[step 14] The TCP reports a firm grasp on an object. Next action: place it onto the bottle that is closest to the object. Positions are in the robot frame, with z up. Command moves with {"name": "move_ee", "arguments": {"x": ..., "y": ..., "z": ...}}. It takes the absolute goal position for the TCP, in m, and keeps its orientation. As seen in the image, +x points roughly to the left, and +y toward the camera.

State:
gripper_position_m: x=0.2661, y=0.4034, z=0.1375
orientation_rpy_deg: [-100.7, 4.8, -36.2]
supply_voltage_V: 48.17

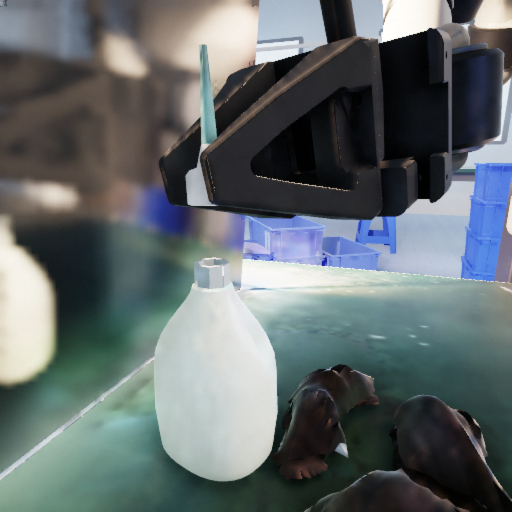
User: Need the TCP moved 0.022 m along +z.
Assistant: {"name": "move_ee", "arguments": {"x": 0.2661, "y": 0.4034, "z": 0.1595}}
